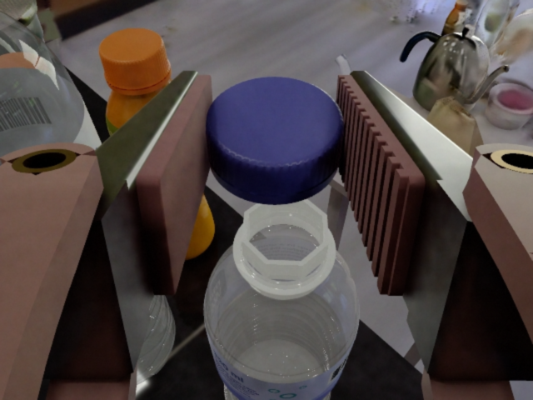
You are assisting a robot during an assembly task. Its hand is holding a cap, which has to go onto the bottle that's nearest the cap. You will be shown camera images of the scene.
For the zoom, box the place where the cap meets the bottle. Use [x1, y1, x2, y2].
[170, 70, 430, 330]
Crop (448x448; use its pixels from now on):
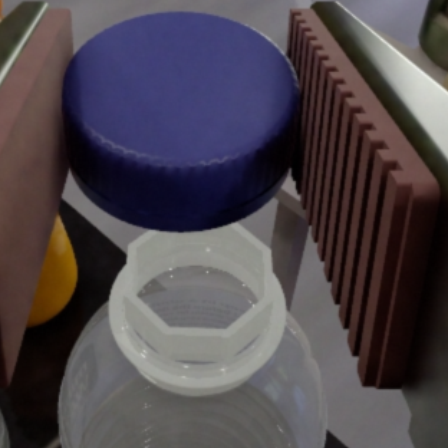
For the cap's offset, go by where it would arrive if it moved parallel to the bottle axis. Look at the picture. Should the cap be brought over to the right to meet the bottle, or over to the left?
right
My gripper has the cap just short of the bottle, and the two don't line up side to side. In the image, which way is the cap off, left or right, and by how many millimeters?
Left, 3.6 mm
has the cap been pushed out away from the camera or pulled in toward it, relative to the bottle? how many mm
pushed out away from the camera, 2.6 mm
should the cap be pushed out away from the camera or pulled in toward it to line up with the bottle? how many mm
pulled in toward the camera, 2.6 mm
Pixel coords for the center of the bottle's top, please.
(198, 271)
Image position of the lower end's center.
(179, 144)
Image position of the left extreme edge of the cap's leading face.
(67, 141)
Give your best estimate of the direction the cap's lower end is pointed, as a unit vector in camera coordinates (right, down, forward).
[0.00, 0.63, 0.78]
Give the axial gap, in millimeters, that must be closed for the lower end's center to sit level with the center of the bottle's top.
26.9 mm
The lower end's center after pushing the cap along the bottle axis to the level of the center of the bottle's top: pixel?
(177, 258)
